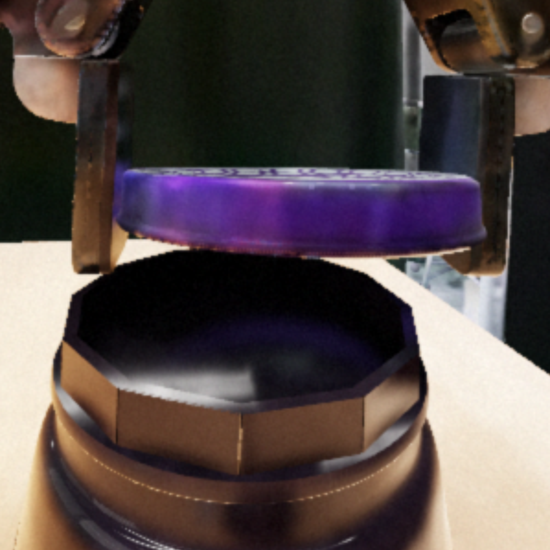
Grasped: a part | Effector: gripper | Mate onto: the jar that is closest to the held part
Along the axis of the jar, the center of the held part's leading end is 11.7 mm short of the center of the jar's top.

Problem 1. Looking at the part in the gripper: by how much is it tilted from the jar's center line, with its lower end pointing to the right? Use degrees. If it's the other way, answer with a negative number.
+1

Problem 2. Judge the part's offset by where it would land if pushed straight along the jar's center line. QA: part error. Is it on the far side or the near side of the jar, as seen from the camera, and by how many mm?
Far side, 9 mm

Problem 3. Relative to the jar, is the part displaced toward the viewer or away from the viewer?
Away from the viewer

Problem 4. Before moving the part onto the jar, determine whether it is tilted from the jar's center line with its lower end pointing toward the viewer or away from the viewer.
Toward

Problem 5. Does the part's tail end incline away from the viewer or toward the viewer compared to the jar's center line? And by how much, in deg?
Away, 7 degrees
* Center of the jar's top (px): (241, 299)
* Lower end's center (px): (293, 222)
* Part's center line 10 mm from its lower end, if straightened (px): (294, 171)
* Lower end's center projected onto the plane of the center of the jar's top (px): (291, 282)
